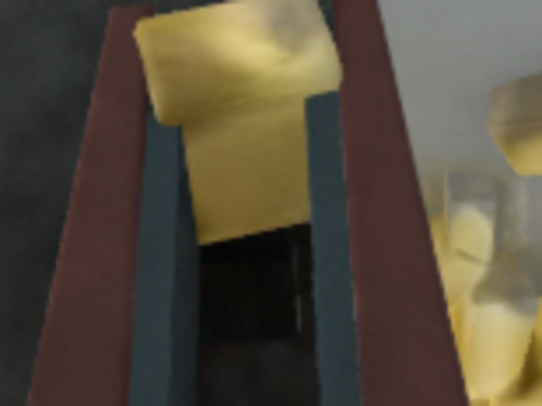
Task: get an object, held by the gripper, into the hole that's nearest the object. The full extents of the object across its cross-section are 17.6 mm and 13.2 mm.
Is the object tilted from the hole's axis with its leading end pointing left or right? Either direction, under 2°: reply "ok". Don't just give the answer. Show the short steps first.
Leading end at (245, 183)
10 mm back along its center line: (242, 116)
If it were straight, that would be at (241, 116)
The difference has a component of 0.6 px right
At about 10.46 px/mm, that's 0.6 / 10.46 = 0.1 mm
Its rear end leans asin(0.1 / 10) = 1° that way, so its leading end points left
Answer: ok

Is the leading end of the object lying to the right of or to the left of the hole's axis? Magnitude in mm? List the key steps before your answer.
Leading end at (245, 183), hole at (187, 267)
Gap along the axis ≈ 7.4 mm
Pushed straight in, it lands at (248, 228)
Its miss has a component of 63.3 px right
Scale that way ≈ 9.79 px/mm
Offset = 63.3 / 9.79 = 6.5 mm
Answer: 6.5 mm right

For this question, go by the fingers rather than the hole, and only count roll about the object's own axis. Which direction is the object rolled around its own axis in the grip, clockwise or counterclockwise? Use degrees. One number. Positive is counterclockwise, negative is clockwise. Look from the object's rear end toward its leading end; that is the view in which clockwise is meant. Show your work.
Across its leading end, its midline runs from (159, 201) to (330, 165)
Square in the fingers, that would run from (157, 184) to (334, 181)
So it's rolled about 14° counterclockwise
Answer: 14

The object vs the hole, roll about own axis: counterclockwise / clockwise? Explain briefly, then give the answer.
Across its leading end, its midline runs from (159, 201) to (330, 165)
Matched to the hole, that would run from (157, 186) to (333, 179)
So it's rolled about 12° counterclockwise
Answer: Counterclockwise

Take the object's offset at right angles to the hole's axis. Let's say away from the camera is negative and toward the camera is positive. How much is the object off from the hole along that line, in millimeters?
-4.3 mm

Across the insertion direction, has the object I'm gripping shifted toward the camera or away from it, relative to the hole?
It has shifted away from the camera.

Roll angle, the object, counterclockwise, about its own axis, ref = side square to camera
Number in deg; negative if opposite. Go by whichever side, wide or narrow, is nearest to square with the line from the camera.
12

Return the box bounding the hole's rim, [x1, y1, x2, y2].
[75, 193, 302, 348]

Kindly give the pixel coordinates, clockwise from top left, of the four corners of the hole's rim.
(83, 202), (291, 193), (302, 339), (75, 348)

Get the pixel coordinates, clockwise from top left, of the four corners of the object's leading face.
(146, 150), (312, 116), (349, 217), (172, 255)

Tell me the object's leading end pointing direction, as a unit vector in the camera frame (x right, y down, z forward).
[0.06, 0.76, 0.65]
